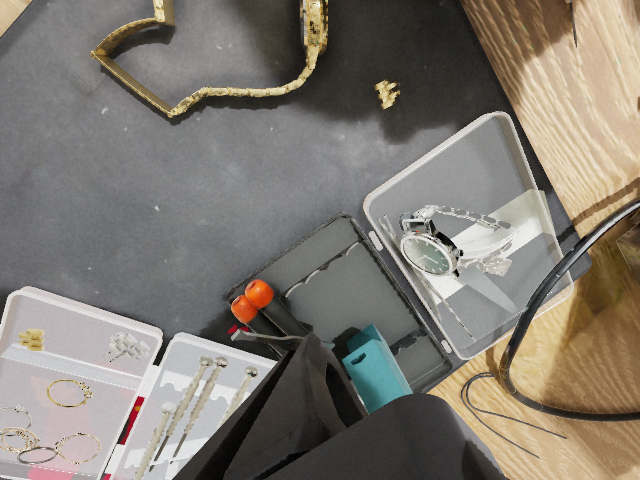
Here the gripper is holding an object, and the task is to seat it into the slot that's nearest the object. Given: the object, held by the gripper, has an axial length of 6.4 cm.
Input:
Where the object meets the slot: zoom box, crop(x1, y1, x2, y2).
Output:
crop(310, 300, 410, 400)
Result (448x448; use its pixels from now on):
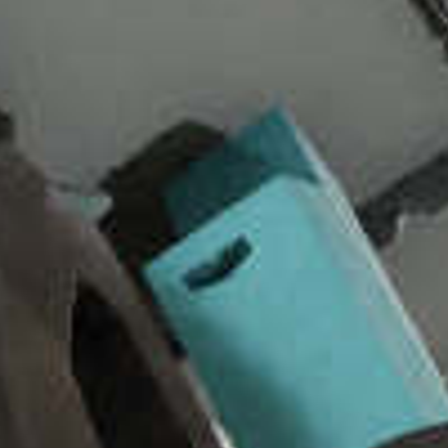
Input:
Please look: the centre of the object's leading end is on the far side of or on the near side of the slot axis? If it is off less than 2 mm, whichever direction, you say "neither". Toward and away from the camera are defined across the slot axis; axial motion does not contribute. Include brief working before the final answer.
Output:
Leading end at (90, 221), slot at (219, 267)
Gap along the axis ≈ 15.6 mm
Pushed straight in, it lands at (151, 232)
Its miss has a component of 71.1 px to the far side
Scale that way ≈ 8.64 px/mm
Offset = 71.1 / 8.64 = 8.2 mm
=> far side
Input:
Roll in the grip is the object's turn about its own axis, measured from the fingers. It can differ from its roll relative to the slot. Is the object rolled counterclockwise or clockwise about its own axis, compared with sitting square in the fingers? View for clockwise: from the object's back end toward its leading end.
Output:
counterclockwise
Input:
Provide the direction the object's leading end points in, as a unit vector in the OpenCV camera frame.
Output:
[0.46, 0.34, 0.82]
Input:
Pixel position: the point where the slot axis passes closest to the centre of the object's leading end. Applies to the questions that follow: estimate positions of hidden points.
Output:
(161, 258)
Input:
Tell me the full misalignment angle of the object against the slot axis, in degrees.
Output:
1°
